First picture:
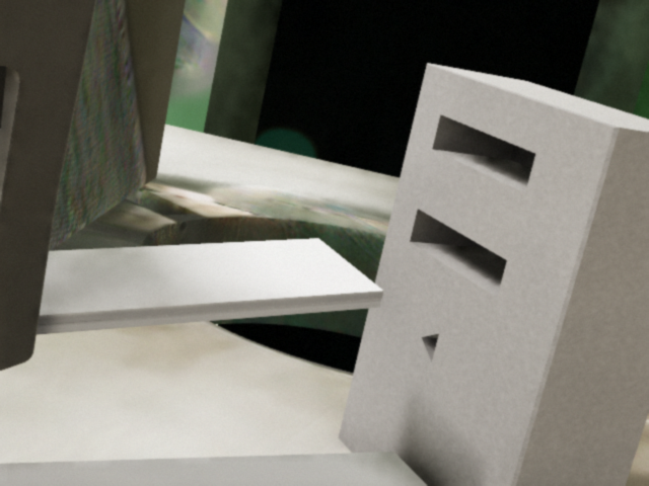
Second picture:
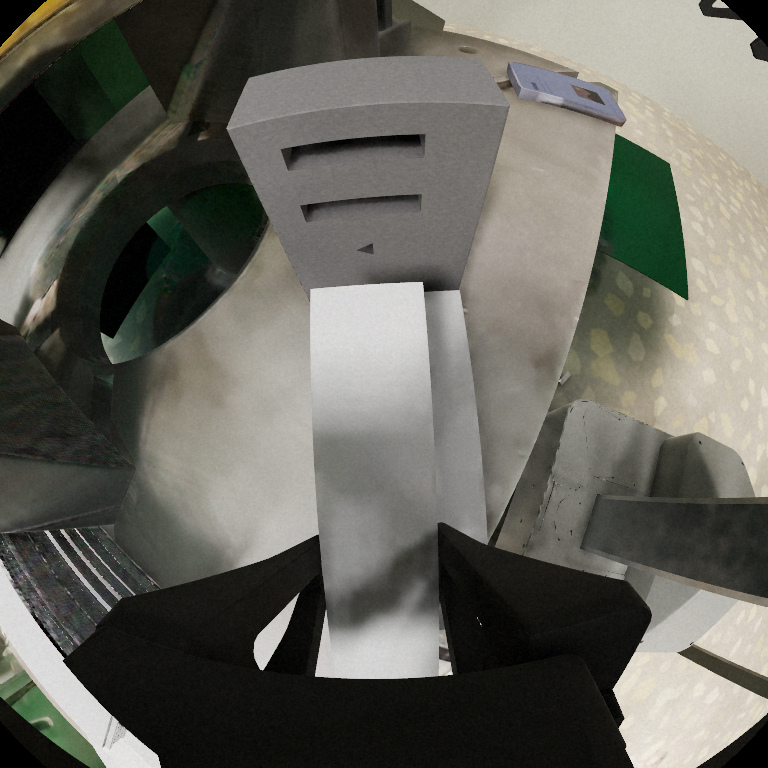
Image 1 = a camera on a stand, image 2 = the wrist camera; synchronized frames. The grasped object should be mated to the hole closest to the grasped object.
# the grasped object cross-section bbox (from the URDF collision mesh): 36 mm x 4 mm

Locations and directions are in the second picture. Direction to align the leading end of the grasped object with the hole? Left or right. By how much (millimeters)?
0.4 mm left
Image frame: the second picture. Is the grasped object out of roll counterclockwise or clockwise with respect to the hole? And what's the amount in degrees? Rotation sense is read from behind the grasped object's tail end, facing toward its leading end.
1° clockwise
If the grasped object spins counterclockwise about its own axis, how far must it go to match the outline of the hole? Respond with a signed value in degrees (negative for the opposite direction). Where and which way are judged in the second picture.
1
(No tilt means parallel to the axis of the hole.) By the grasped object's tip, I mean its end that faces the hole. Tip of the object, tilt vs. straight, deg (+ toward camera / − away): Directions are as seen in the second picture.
7°
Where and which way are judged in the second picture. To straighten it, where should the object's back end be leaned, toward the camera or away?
It should be leaned toward the camera.
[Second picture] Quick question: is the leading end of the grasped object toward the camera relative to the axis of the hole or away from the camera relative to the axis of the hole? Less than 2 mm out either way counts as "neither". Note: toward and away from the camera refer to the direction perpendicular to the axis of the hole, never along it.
Away
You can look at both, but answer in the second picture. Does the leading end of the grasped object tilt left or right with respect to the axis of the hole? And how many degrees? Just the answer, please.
1° right
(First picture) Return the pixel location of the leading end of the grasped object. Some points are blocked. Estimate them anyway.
(348, 270)
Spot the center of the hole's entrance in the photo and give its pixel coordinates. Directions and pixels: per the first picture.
(454, 250)
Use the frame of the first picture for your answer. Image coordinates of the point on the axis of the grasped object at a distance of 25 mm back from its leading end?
(249, 276)
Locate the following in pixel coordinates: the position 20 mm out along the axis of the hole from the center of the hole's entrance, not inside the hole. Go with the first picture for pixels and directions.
(386, 244)
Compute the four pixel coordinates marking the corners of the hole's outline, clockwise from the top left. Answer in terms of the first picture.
(417, 208), (507, 260), (496, 297), (409, 241)
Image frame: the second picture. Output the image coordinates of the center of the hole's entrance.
(361, 207)
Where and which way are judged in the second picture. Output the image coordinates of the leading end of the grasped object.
(366, 287)
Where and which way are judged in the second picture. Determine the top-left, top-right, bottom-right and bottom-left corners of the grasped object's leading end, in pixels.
(310, 289), (422, 281), (421, 286), (313, 293)
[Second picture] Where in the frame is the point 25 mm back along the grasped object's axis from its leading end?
(369, 362)
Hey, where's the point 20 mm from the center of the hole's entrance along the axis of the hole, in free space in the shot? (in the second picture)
(363, 252)
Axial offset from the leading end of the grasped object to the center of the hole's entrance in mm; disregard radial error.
28.9 mm
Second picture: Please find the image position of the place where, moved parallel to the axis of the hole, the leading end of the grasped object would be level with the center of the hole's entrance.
(363, 220)
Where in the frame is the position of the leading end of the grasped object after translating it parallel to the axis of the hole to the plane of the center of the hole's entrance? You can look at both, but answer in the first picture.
(447, 277)
